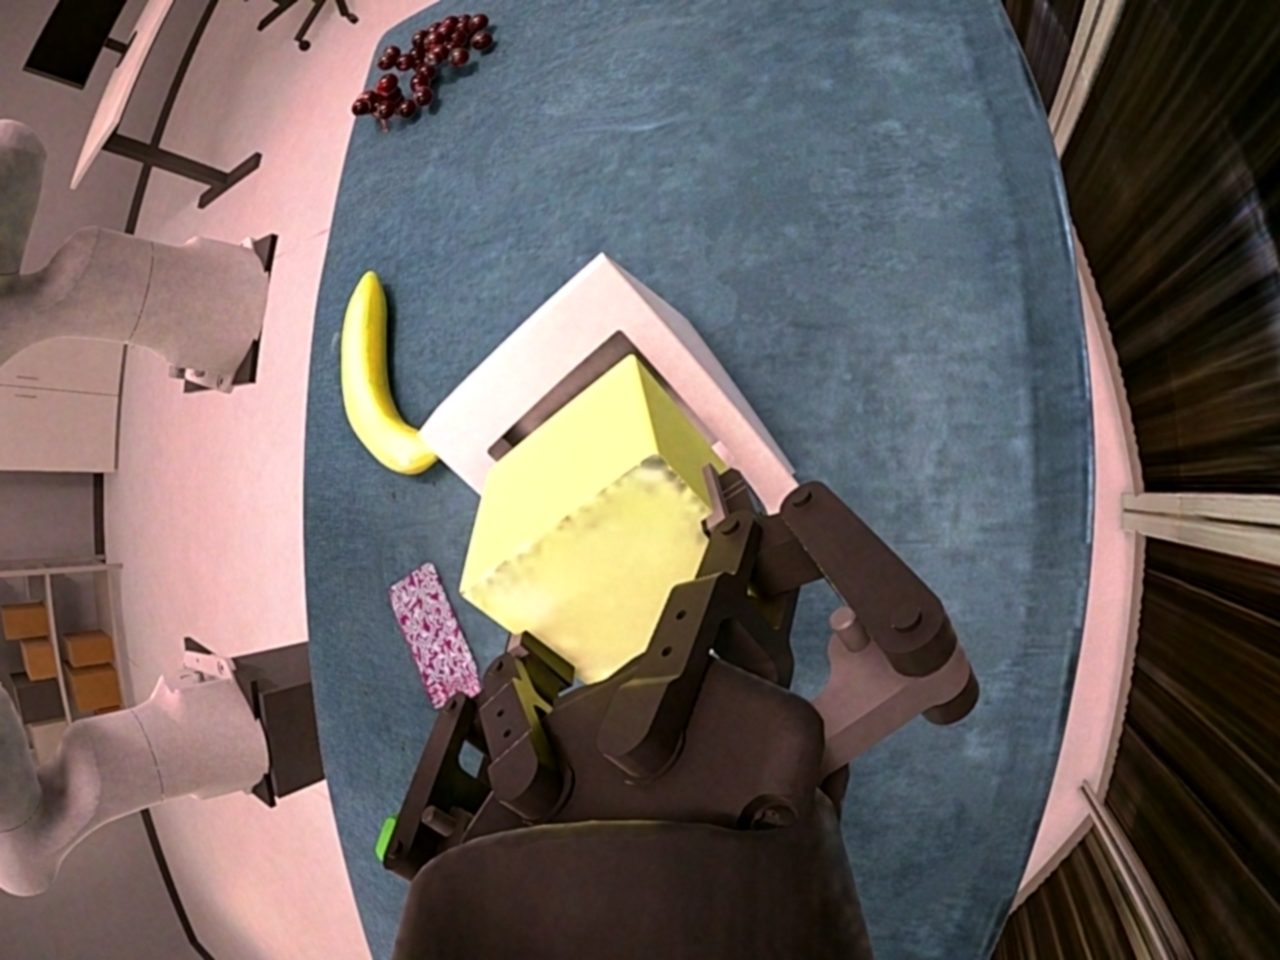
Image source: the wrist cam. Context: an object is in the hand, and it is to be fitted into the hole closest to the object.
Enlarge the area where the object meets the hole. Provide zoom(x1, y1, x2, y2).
zoom(460, 230, 860, 630)
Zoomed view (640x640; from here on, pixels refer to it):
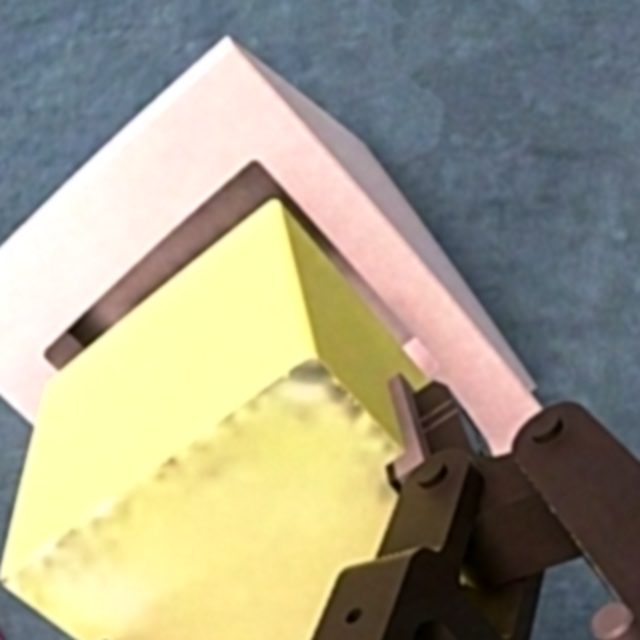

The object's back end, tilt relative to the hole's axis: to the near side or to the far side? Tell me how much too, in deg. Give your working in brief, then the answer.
If it were straight, the object would be seen about 24° from end-on
It's seen about 31° from end-on
Its back end leans 31 - 24 = 7° to the far side, so its leading end points to the near side
Final answer: 7° to the far side

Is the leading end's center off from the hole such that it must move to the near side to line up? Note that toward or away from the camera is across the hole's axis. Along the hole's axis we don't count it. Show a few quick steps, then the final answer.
Leading end at [251, 394], hole at [242, 359]
Gap along the axis ≈ 13.7 mm
Pushed straight in, it lands at [248, 371]
Its miss has a component of 12.5 px to the far side
Scale that way ≈ 3.68 px/mm
Offset = 12.5 / 3.68 = 3.4 mm
Final answer: Yes

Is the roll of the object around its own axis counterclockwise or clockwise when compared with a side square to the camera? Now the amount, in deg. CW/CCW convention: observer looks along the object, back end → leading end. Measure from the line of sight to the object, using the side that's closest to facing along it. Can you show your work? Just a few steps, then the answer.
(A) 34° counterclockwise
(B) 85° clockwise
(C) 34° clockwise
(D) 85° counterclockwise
Across its leading end, its midline runs from [143, 473] to [370, 307]
Square to the camera, that would run from [105, 410] to [396, 378]
So it's rolled about 34° counterclockwise
Final answer: A

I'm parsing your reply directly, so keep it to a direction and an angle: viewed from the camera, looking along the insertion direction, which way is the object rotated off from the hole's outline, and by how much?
clockwise 2°

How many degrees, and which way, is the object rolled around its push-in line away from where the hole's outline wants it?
2° clockwise.

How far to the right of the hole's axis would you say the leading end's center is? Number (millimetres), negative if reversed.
1.2

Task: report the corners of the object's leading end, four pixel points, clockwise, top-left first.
[42, 382], [275, 195], [451, 405], [233, 552]

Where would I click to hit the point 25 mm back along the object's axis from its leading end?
[258, 454]

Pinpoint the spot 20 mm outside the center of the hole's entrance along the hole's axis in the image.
[246, 392]

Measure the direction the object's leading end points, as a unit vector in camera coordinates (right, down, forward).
[-0.09, -0.52, 0.85]

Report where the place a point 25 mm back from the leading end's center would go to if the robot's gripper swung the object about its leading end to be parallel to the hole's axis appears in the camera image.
[257, 441]

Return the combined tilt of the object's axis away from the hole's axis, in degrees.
7
